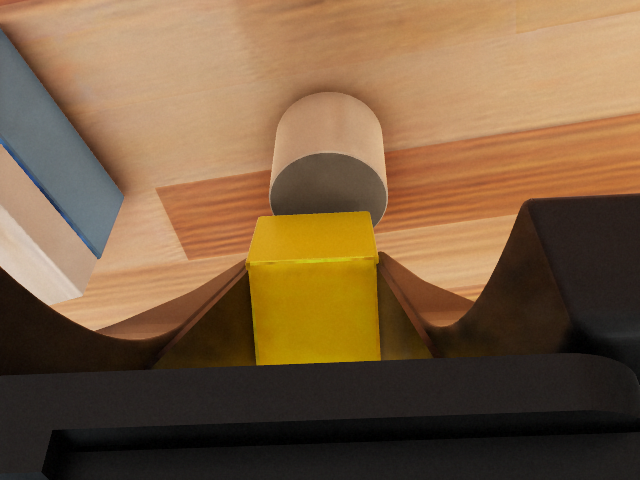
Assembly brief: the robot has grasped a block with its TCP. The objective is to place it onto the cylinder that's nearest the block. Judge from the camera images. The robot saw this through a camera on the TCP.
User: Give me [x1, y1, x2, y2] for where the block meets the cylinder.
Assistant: [150, 80, 480, 410]
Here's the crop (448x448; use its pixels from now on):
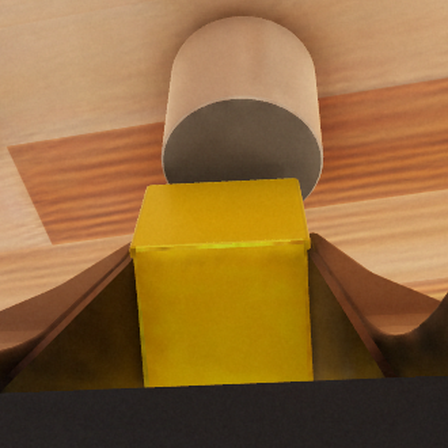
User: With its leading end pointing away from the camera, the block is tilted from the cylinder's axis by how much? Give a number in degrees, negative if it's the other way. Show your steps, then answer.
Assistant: If it were straight, the block would be seen about 44° from end-on
It's seen about 24° from end-on
Its tail end leans 44 - 24 = 20° nearer to the camera, so its leading end points further from the camera
So: 20
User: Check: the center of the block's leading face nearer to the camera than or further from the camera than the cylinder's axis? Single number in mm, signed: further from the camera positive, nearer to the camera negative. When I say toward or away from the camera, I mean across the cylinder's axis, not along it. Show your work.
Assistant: Leading end at (226, 252), cylinder at (242, 164)
Gap along the axis ≈ 7.9 mm
Pushed straight on, it lands at (227, 224)
Its miss has a component of 60.1 px further from the camera
Scale that way ≈ 3.95 px/mm
Offset = 60.1 / 3.95 = 15.2 mm
So: 15.2
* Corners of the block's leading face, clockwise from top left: (146, 184), (299, 176), (302, 316), (159, 323)
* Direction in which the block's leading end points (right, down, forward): [0.01, -0.37, 0.93]
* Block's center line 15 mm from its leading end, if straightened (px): (225, 310)
